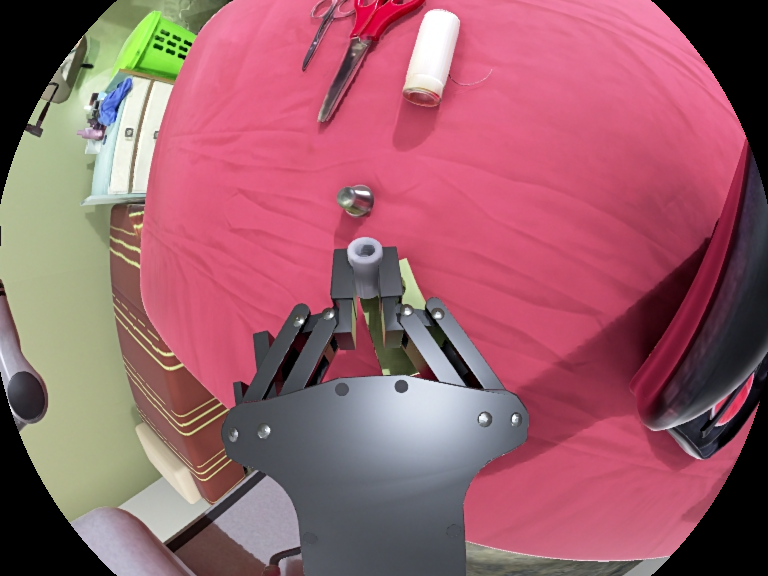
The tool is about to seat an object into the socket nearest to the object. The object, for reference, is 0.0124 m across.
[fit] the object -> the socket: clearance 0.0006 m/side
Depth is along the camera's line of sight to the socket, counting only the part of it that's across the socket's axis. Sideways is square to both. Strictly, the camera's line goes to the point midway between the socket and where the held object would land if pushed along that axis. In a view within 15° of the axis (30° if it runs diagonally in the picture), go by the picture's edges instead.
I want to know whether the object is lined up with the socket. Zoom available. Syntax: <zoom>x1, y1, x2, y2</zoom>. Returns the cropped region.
<zoom>310, 230, 420, 340</zoom>
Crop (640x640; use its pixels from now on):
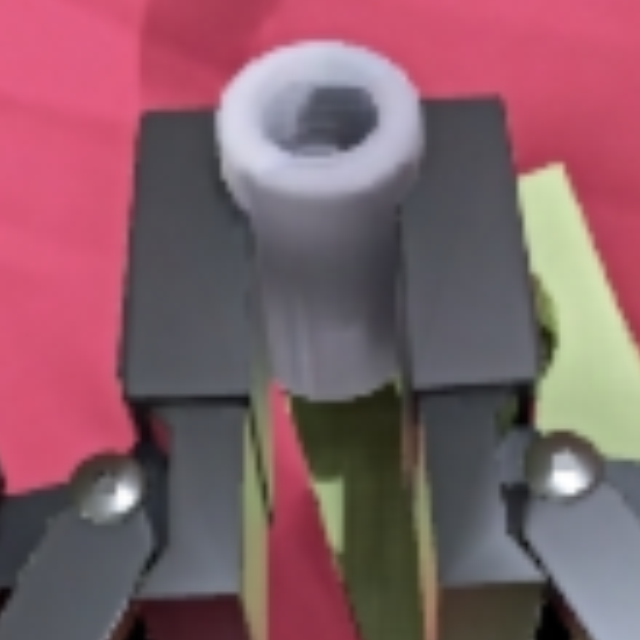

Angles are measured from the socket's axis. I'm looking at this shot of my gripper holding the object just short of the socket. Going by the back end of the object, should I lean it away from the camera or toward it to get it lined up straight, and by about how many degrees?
Toward the camera, 7°

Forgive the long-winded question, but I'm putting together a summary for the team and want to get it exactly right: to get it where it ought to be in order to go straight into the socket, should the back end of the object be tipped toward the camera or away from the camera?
Toward
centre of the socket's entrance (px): (468, 332)
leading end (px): (332, 332)
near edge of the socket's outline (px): (512, 407)
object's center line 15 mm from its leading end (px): (324, 207)
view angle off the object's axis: 32 degrees
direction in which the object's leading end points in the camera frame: [-0.02, 0.53, 0.85]
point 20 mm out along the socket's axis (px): (424, 231)
